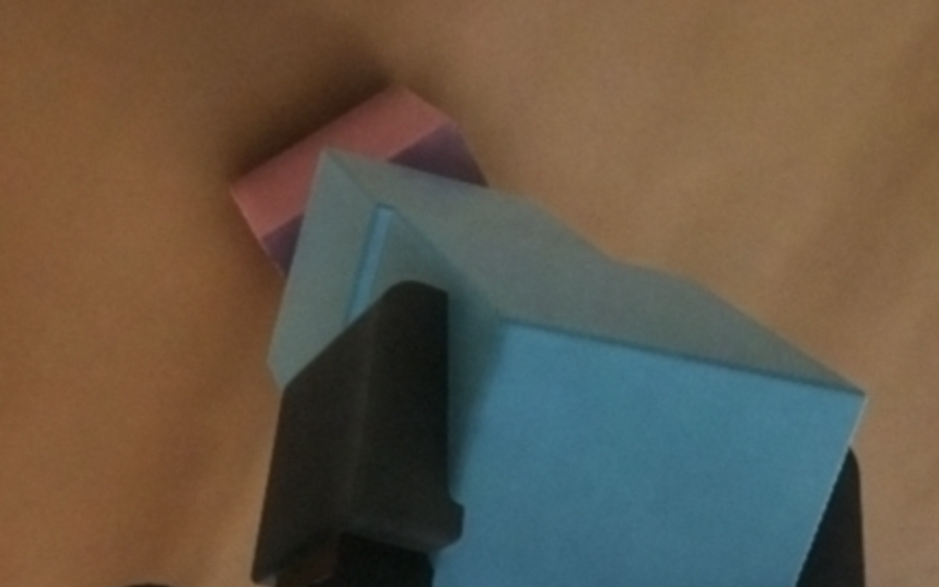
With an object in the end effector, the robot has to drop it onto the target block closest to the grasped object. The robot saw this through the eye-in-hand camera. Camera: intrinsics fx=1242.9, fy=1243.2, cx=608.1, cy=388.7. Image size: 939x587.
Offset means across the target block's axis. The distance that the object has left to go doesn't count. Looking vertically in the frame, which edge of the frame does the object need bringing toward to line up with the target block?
The bottom edge

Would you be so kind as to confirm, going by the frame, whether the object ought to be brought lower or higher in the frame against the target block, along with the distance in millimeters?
Lower, 7.9 mm

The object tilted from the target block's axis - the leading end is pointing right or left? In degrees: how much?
Right, 0.5°

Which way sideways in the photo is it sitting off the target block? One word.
left

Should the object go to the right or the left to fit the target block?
It should go to the right.

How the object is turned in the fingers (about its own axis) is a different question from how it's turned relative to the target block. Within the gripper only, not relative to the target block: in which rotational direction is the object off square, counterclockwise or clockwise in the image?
Counterclockwise

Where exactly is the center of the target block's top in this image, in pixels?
(466, 356)

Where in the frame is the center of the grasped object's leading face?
(504, 397)

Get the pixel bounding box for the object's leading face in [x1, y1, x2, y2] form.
[303, 204, 694, 557]

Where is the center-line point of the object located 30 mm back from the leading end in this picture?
(635, 552)

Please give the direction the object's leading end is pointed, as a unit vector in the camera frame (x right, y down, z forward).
[-0.38, -0.36, 0.85]

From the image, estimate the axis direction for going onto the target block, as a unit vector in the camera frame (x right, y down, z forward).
[-0.39, -0.37, 0.84]

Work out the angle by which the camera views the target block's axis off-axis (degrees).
27.2°

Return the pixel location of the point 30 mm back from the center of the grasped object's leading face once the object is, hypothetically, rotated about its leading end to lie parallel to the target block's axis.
(639, 556)

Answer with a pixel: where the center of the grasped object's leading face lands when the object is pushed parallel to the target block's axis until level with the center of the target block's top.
(419, 297)

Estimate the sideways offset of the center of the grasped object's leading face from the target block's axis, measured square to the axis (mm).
9.4 mm
